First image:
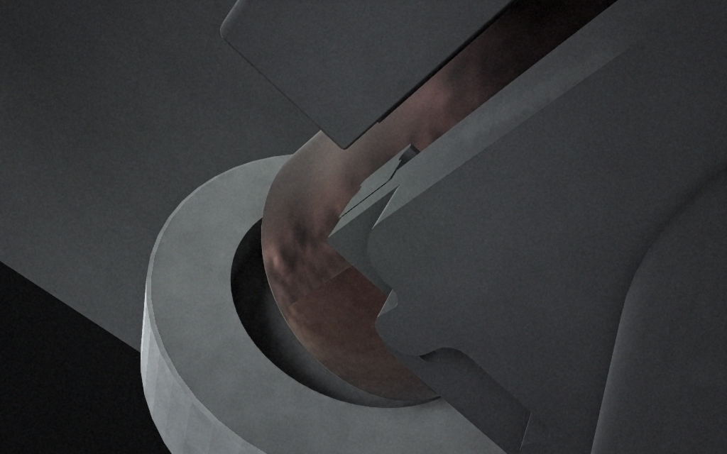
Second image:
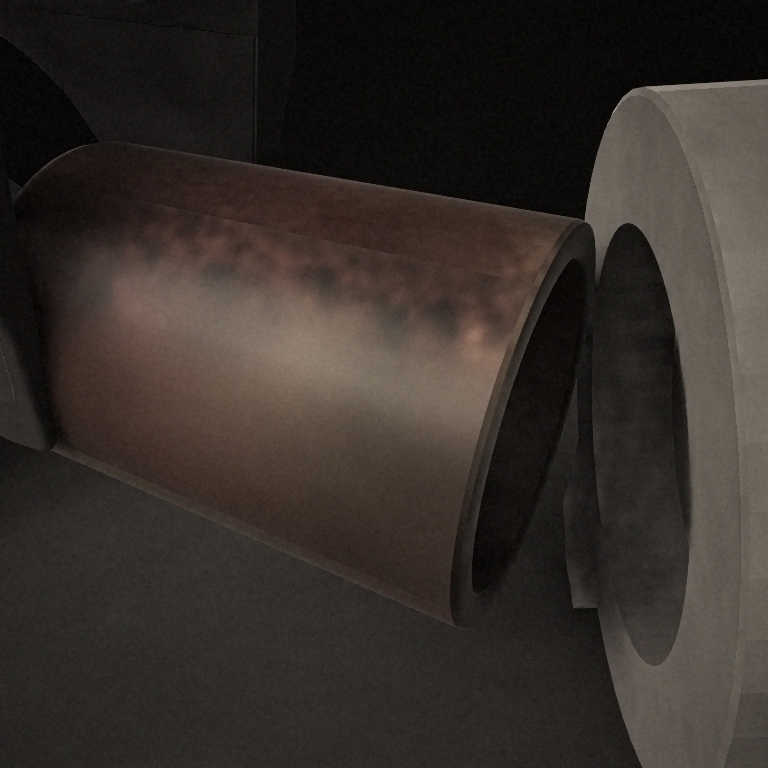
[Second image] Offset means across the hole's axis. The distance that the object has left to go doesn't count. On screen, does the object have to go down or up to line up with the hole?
Down
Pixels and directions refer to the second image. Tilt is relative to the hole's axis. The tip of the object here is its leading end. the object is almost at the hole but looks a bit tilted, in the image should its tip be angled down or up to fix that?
its tip should be angled up.
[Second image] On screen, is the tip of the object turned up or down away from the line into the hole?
down
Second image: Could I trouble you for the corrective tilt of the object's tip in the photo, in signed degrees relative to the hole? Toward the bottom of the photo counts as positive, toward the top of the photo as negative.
-19.2°
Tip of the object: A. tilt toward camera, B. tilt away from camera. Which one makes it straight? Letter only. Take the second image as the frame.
B
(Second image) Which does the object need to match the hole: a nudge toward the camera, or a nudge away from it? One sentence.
It needs a nudge toward the camera.
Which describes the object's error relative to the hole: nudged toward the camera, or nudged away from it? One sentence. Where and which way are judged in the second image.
It's nudged away from the camera.
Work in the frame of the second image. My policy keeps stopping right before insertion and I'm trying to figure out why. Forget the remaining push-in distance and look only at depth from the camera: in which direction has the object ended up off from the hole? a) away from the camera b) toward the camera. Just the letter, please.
a
